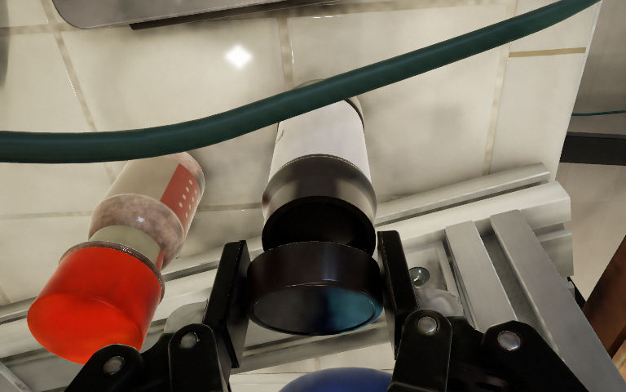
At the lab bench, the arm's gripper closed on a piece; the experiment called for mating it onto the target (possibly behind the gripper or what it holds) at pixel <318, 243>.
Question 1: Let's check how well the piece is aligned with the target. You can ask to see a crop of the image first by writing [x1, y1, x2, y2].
[200, 160, 420, 380]
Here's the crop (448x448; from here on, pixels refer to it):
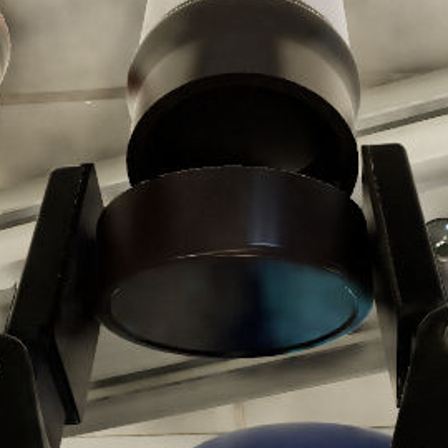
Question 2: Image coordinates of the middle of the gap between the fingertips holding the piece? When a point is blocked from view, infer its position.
[231, 186]
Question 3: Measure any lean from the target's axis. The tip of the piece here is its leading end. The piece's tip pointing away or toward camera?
toward
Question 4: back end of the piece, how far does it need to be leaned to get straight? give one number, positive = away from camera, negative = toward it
-20°
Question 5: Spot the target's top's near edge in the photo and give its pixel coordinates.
[243, 72]
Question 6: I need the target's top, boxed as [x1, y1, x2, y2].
[125, 73, 359, 252]
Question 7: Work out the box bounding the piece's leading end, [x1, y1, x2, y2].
[96, 164, 366, 286]
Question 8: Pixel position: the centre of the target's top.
[242, 169]
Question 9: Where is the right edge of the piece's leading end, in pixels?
[366, 232]
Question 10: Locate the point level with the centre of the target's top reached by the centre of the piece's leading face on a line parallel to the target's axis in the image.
[232, 195]
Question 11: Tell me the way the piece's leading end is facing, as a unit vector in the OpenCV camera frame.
[-0.01, -0.81, 0.59]
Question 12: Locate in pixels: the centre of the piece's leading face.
[231, 233]
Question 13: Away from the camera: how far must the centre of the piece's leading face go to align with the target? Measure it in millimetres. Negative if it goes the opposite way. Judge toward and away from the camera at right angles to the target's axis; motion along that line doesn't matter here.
-6.0
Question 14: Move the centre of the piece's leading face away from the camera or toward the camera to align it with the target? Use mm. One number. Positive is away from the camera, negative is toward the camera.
-6.0
